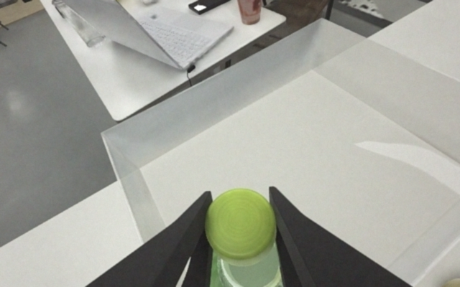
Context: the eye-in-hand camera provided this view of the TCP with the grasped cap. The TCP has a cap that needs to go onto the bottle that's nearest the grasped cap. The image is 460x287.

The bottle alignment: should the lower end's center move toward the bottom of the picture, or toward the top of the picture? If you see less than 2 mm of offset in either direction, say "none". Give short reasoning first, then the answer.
Lower end at [241, 228], bottle at [251, 253]
Gap along the axis ≈ 3.2 mm
Pushed straight on, it lands at [242, 230]
Its miss has a component of 23.4 px toward the top of the picture
Scale that way ≈ 2.4 px/mm
Offset = 23.4 / 2.4 = 9.8 mm
=> Down
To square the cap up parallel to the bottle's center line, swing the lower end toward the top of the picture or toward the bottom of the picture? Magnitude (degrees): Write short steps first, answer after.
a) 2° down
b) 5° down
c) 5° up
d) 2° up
Lower end at [241, 228]
10 mm back along its center line: [239, 220]
If it were straight, that would be at [239, 222]
The difference has a component of 2.3 px toward the top of the picture
At about 2.48 px/mm, that's 2.3 / 2.48 = 0.9 mm
Its upper end leans asin(0.9 / 10) = 5° that way, so its lower end points toward the bottom of the picture
=> c
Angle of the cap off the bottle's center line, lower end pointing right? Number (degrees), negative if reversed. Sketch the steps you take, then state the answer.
Lower end at [241, 228]
10 mm back along its center line: [239, 220]
If it were straight, that would be at [239, 222]
The difference has a component of 0.0 px left
At about 2.41 px/mm, that's 0.0 / 2.41 = 0.0 mm
Its upper end leans asin(0.0 / 10) = 0° that way
=> 0
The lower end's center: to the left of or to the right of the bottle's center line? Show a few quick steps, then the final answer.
Lower end at [241, 228], bottle at [251, 253]
Gap along the axis ≈ 3.2 mm
Pushed straight on, it lands at [242, 230]
Its miss has a component of 7.7 px left
Scale that way ≈ 2.23 px/mm
Offset = 7.7 / 2.23 = 3.5 mm
=> Left
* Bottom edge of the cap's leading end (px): [242, 266]
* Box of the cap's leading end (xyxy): [209, 197, 276, 266]
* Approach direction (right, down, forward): [0.13, 0.56, 0.82]
